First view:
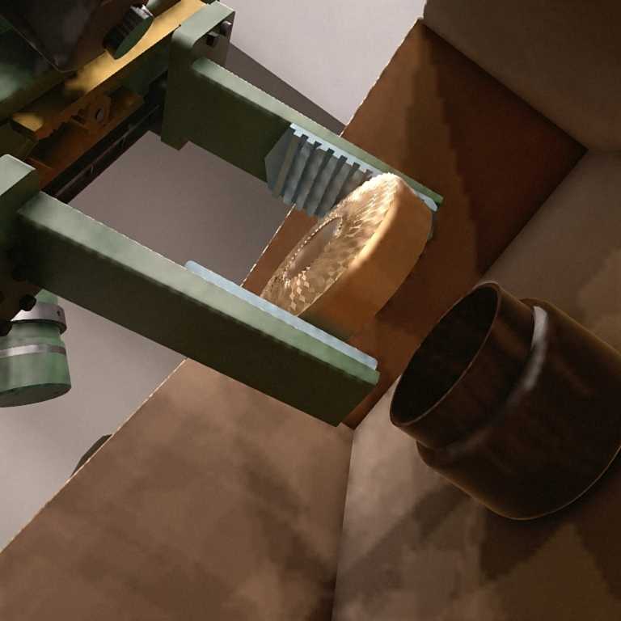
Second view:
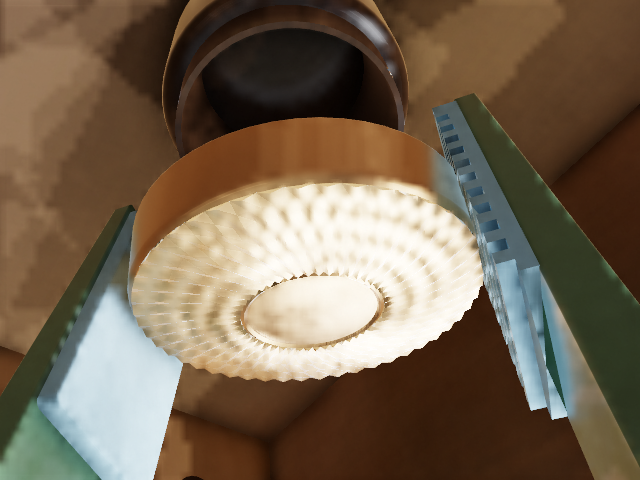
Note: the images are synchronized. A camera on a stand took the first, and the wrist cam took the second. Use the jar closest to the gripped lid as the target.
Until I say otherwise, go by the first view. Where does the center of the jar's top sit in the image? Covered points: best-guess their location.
(441, 353)

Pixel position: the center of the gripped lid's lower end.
(350, 283)

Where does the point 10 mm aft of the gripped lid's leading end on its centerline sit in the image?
(323, 258)

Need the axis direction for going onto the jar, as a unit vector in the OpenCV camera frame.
[0.82, 0.57, 0.06]

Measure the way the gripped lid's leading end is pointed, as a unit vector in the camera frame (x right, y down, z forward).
[0.73, 0.62, 0.29]

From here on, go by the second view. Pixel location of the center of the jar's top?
(291, 136)

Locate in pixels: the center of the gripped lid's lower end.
(304, 243)

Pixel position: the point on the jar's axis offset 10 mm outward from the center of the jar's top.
(294, 161)

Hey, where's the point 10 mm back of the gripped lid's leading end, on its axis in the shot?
(310, 293)

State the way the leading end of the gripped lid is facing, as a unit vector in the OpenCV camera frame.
[-0.11, -0.79, 0.61]

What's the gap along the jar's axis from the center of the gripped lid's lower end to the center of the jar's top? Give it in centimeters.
3.14 cm

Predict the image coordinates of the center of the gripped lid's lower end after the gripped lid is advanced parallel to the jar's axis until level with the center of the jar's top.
(292, 151)

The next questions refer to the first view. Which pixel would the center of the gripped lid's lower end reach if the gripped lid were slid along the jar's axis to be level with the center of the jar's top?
(447, 350)

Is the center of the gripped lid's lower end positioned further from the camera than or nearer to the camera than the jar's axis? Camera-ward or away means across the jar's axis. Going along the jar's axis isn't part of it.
nearer

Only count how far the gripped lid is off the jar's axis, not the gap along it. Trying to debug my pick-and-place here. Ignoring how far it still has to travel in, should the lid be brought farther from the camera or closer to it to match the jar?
Farther

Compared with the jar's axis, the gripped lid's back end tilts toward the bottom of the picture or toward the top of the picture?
up

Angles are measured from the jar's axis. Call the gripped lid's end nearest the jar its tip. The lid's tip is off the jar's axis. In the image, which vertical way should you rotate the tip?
Up

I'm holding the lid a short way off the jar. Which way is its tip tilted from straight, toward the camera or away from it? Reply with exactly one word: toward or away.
away

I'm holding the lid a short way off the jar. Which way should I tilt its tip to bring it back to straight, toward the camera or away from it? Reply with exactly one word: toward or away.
toward
